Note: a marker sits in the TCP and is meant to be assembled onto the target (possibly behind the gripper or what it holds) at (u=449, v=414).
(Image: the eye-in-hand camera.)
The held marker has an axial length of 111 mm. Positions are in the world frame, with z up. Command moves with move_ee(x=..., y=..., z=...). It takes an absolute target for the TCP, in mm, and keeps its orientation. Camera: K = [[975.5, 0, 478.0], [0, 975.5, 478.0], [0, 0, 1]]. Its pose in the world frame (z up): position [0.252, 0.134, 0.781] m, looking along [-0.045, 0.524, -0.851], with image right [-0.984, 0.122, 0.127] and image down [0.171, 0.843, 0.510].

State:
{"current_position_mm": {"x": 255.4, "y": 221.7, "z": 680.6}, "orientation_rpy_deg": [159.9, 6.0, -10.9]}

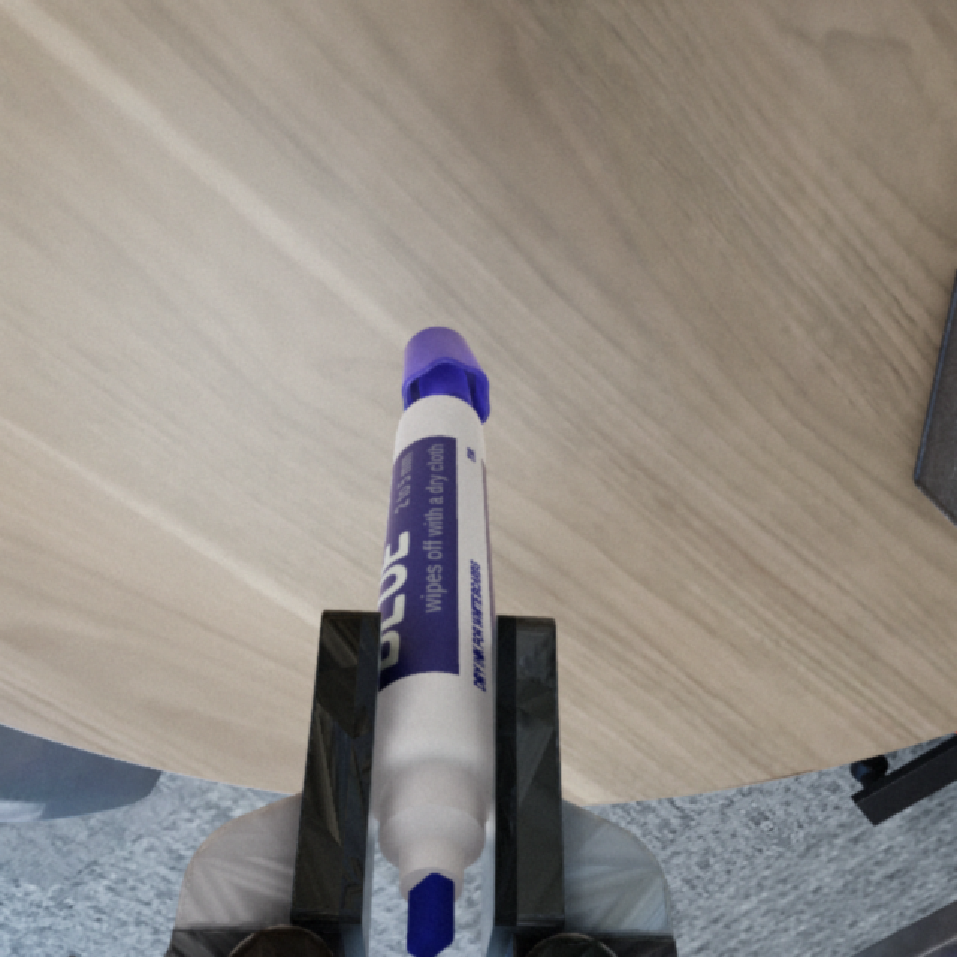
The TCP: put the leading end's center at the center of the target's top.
move_ee(x=252.8, y=221.8, z=673.2)
